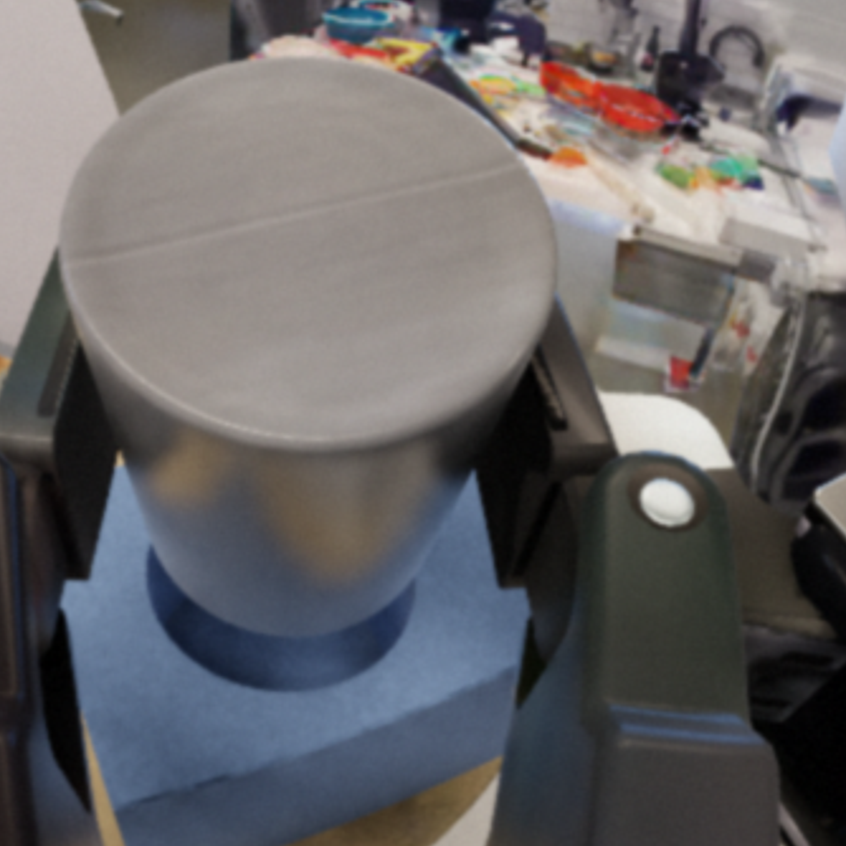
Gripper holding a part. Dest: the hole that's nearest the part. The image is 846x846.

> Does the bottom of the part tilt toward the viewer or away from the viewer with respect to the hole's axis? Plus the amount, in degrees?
away, 18°
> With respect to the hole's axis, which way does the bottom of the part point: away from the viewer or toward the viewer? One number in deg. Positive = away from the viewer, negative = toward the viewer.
+18
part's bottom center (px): [290, 494]
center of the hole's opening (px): [281, 571]
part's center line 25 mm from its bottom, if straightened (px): [305, 367]
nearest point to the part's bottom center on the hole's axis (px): [290, 494]
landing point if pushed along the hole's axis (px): [281, 570]
